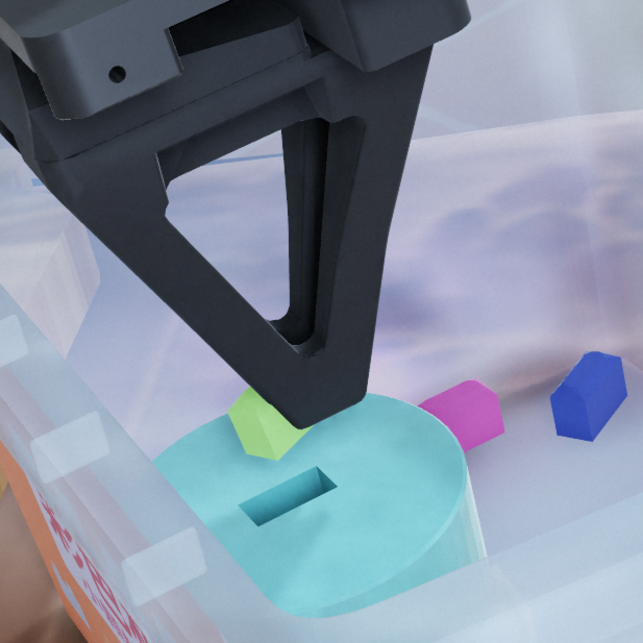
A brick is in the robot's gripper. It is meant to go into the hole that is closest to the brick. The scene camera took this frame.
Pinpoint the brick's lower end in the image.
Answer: [289, 430]

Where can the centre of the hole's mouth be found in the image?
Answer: [287, 495]

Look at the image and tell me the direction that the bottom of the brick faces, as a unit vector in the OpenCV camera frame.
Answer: [0.34, 0.80, 0.49]

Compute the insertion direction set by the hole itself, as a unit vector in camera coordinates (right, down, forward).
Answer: [0.22, 0.82, 0.54]

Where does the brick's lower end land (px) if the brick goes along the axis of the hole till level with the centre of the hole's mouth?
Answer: [305, 487]

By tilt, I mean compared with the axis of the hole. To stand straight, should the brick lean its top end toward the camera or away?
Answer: toward

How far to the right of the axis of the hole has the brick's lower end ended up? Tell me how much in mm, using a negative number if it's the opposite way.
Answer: 3.6

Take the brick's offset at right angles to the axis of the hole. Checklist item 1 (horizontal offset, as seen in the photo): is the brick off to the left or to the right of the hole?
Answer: Right

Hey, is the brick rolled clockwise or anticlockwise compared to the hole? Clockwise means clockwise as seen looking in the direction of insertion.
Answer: Anticlockwise

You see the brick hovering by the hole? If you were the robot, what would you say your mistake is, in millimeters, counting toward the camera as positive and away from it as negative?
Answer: -1.0 mm

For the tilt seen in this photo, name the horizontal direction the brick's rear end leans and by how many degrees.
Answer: Left, 7°

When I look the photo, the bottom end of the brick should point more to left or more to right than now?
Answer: left
